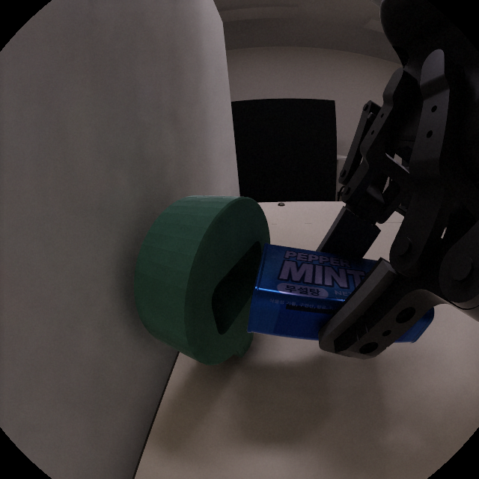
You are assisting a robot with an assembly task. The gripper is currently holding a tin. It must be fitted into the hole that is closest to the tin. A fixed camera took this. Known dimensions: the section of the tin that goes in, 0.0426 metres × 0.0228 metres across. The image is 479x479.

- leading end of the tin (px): [256, 283]
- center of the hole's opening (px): [242, 284]
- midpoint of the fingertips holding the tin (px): [337, 296]
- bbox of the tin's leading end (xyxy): [246, 243, 264, 332]
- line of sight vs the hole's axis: 67 deg
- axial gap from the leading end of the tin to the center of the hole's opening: 6.8 mm
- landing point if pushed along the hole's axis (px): [242, 280]
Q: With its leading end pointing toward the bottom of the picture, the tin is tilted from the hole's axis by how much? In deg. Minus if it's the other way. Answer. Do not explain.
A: 3
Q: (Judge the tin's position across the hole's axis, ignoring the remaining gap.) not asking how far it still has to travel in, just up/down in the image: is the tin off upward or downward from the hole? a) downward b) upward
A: b
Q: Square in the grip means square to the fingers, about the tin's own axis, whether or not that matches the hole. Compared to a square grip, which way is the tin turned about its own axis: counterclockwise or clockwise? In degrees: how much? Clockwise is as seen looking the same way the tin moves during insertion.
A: clockwise, 1 deg
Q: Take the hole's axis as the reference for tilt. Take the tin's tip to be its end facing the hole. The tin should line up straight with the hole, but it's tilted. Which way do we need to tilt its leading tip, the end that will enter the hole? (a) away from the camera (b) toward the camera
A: a
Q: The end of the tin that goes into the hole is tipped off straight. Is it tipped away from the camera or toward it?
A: toward
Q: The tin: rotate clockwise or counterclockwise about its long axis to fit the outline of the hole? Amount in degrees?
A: counterclockwise, 1 deg
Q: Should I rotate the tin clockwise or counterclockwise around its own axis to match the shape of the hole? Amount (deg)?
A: counterclockwise, 1 deg
